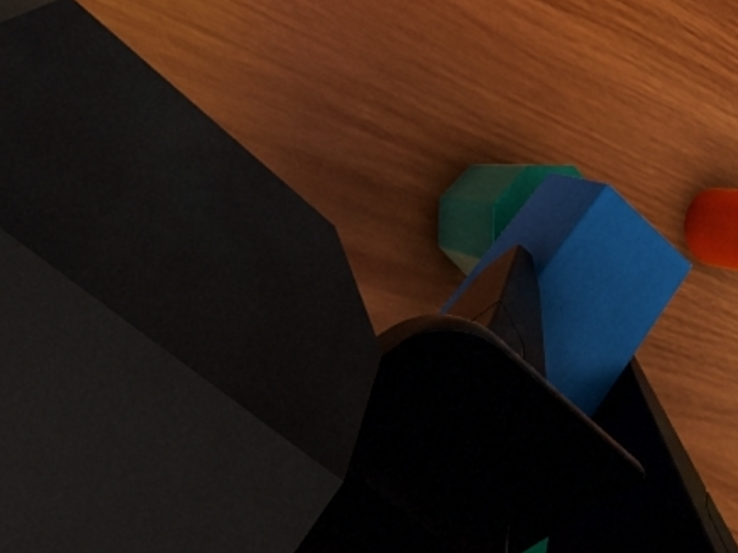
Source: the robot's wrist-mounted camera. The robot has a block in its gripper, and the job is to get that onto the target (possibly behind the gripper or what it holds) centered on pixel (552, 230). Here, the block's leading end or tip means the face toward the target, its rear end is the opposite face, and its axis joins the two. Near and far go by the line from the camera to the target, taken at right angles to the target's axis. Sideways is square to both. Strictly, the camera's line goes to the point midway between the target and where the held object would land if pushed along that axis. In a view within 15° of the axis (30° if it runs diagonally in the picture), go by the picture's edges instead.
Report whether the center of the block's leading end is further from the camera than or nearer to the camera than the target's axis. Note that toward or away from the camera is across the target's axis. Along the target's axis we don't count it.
nearer
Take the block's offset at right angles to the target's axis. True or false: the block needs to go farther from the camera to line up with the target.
True
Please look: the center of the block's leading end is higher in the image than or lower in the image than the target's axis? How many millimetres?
20.4 mm lower
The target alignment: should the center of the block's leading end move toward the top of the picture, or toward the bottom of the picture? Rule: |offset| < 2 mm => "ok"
up
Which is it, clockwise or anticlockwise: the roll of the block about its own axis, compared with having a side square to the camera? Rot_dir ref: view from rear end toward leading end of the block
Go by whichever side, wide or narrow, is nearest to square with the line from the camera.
clockwise
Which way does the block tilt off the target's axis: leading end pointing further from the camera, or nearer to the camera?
further
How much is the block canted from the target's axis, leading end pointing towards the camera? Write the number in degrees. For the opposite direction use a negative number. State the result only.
-3
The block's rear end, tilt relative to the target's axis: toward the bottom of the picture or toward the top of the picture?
down
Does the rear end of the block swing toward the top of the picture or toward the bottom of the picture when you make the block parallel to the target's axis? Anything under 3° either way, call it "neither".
up
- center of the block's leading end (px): (512, 307)
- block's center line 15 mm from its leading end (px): (538, 325)
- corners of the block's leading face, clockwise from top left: (549, 170), (625, 241), (473, 454), (380, 385)
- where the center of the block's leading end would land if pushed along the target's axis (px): (483, 295)
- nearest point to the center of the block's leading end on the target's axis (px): (585, 236)
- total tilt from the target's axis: 6°
